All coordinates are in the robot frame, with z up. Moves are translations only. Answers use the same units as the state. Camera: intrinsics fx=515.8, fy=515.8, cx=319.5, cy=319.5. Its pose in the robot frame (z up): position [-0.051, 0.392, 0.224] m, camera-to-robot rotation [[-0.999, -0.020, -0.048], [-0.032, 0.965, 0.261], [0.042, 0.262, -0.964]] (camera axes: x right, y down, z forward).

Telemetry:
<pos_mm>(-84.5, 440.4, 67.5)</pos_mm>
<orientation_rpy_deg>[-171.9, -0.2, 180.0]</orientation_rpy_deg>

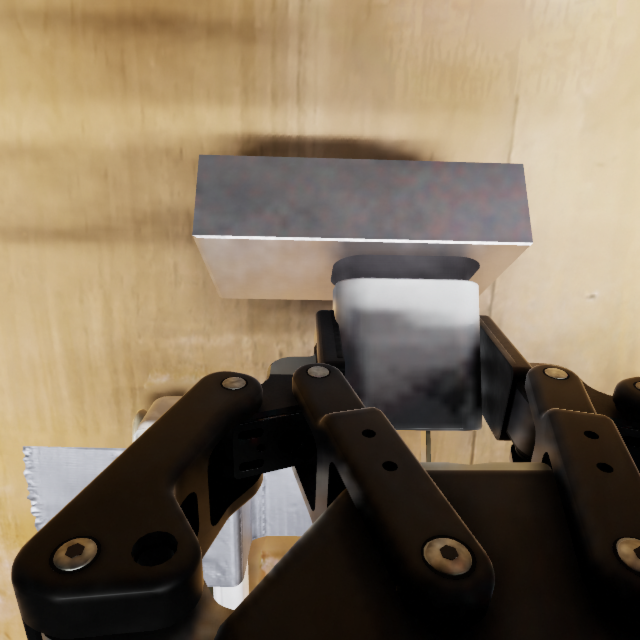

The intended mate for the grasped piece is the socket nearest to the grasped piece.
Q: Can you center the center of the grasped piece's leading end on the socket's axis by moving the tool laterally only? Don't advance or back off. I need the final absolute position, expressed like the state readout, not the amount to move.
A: (-84.6, 440.6, 67.2)
